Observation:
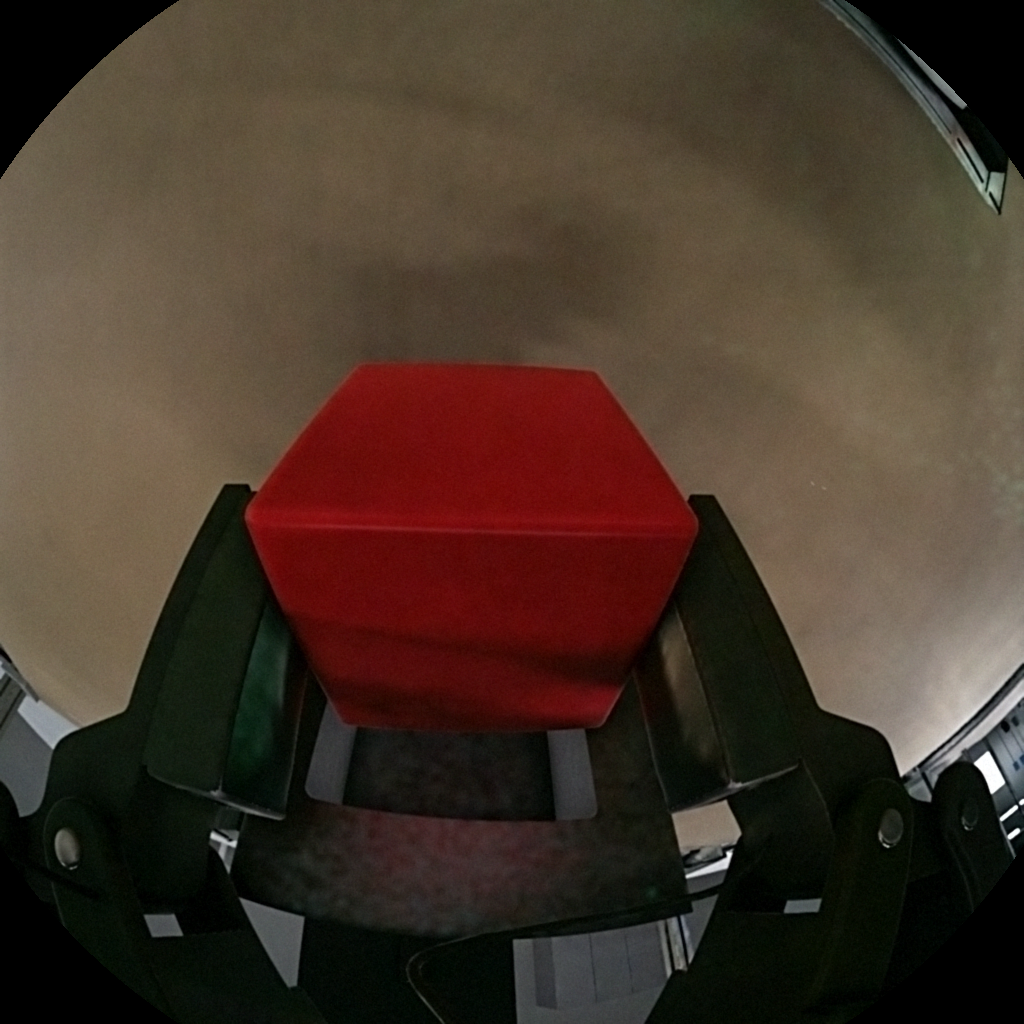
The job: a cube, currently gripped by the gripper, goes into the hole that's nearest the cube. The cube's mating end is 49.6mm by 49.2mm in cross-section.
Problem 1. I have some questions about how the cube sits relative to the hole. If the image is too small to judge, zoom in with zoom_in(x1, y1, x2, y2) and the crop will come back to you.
zoom_in(190, 380, 800, 990)
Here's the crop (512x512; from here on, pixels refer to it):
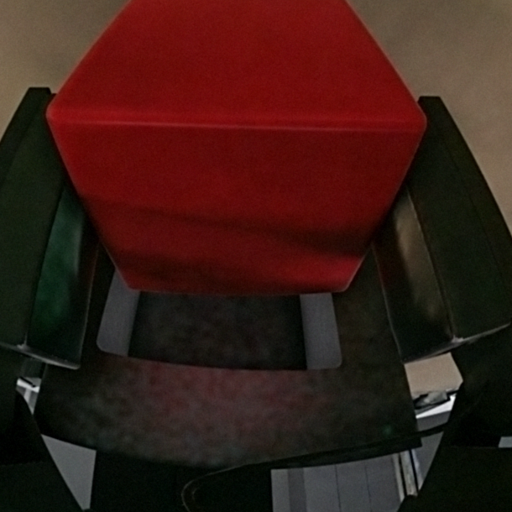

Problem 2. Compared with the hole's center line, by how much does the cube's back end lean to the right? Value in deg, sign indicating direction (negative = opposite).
-4

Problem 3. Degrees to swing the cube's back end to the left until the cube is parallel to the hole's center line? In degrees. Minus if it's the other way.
-4

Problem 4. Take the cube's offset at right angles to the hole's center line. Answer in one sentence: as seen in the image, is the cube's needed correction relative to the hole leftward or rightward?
Its needed correction is leftward.

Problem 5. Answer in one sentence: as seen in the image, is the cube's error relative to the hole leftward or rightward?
Its error is rightward.

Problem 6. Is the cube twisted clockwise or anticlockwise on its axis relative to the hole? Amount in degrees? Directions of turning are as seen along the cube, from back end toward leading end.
anticlockwise, 2°

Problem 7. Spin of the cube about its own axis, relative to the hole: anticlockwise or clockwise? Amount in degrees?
anticlockwise, 2°

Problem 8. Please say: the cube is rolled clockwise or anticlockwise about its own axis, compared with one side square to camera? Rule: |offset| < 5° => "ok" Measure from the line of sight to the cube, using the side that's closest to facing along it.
ok

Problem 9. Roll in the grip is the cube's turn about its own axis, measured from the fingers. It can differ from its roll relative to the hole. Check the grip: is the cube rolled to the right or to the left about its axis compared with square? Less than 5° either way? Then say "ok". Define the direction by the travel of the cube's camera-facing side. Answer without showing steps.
ok

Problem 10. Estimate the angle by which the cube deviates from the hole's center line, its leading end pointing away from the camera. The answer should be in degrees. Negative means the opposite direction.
5

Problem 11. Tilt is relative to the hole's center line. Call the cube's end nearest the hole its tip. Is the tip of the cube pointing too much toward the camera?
No

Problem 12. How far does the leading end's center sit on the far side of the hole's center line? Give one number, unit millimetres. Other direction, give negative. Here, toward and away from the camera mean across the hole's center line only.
14.4
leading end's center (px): [236, 210]
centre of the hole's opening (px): [223, 266]
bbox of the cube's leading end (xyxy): [126, 144, 347, 293]
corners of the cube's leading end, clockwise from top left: [158, 144], [316, 147], [347, 293], [126, 292]
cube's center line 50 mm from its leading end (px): [238, 25]
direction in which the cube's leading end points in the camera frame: [-0.07, 0.80, 0.60]
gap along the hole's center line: 4.9 mm
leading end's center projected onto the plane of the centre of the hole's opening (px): [235, 222]
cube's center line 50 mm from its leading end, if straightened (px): [261, 19]
